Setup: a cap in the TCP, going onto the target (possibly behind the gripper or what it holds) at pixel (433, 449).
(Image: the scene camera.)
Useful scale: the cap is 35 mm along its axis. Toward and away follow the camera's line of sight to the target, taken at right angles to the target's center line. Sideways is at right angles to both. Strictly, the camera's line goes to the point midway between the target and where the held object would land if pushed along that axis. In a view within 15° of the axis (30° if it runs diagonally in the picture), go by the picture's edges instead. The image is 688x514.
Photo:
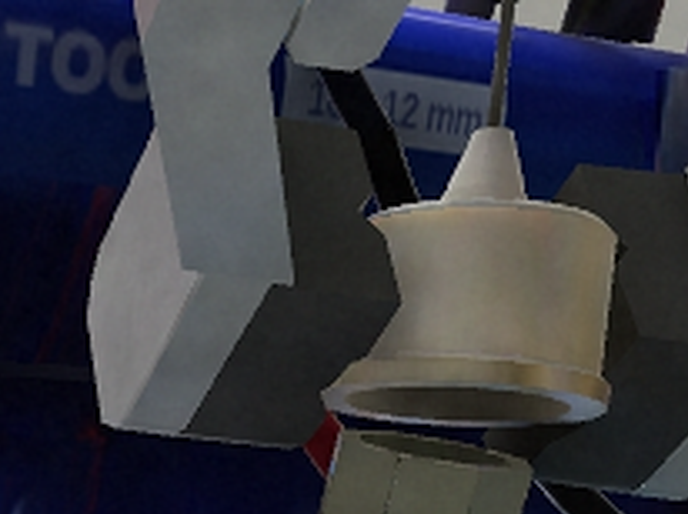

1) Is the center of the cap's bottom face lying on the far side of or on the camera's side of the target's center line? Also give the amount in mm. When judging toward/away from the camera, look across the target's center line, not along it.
2.6 mm to the far side
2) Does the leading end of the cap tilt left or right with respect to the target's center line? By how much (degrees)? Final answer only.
7° right
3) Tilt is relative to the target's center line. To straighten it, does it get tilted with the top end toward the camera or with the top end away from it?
Top toward
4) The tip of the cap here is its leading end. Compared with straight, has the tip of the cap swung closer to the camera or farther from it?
closer
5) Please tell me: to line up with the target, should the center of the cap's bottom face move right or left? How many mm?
0.5 mm left
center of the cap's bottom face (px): [454, 404]
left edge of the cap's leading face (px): [311, 398]
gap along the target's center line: 3.0 mm
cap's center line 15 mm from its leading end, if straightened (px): [516, 187]
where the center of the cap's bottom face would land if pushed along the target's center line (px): [442, 446]
